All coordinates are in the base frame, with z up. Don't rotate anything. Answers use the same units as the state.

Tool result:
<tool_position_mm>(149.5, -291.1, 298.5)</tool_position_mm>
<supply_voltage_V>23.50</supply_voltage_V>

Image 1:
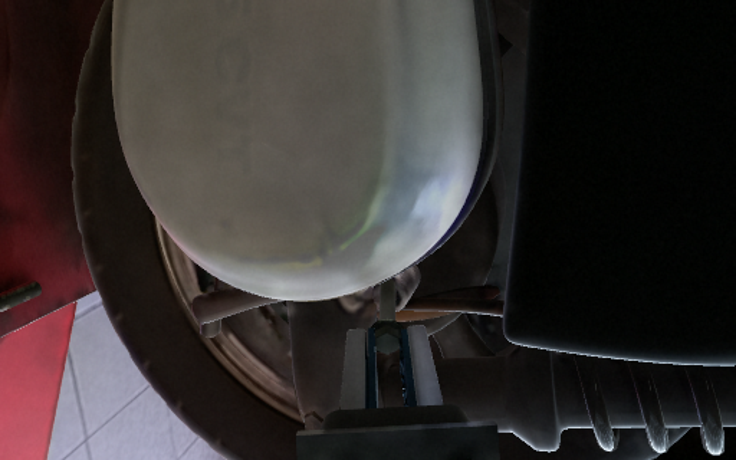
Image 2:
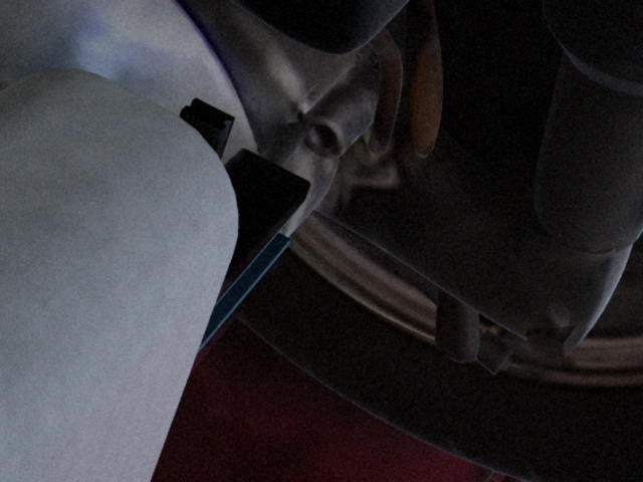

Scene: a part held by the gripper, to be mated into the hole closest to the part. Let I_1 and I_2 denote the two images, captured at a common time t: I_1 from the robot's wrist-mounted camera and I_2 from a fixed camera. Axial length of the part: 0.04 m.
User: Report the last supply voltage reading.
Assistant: 23.50 V
